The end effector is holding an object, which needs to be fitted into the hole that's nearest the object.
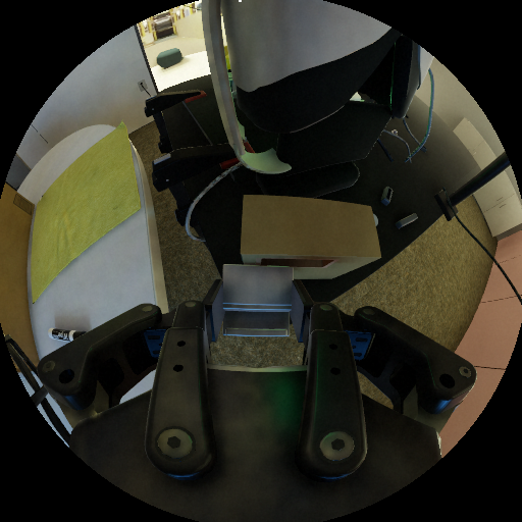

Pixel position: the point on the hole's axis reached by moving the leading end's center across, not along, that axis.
(296, 267)
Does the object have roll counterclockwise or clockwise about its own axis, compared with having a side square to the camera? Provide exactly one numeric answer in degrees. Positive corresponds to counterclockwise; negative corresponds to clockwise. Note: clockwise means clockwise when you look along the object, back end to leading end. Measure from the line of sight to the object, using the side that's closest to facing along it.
-2
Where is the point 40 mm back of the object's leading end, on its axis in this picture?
(256, 332)
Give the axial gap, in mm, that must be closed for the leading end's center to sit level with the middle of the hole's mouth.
2.9 mm
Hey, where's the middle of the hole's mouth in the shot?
(296, 263)
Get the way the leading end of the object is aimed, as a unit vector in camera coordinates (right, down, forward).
[0.01, -0.93, 0.38]
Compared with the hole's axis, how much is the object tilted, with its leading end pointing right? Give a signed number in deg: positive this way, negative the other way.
0
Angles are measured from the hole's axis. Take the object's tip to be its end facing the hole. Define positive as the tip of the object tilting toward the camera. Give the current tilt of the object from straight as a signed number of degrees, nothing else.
-8
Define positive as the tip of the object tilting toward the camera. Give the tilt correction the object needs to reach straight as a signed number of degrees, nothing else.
8
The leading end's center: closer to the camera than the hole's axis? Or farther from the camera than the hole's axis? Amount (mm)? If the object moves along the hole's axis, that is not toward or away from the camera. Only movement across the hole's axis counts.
Can't tell exactly from this view: probably between 4.0 mm closer and 7.0 mm farther. A closer look or another angle would help.
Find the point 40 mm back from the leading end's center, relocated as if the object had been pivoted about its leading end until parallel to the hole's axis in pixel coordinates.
(257, 332)
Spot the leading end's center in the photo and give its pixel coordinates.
(257, 269)
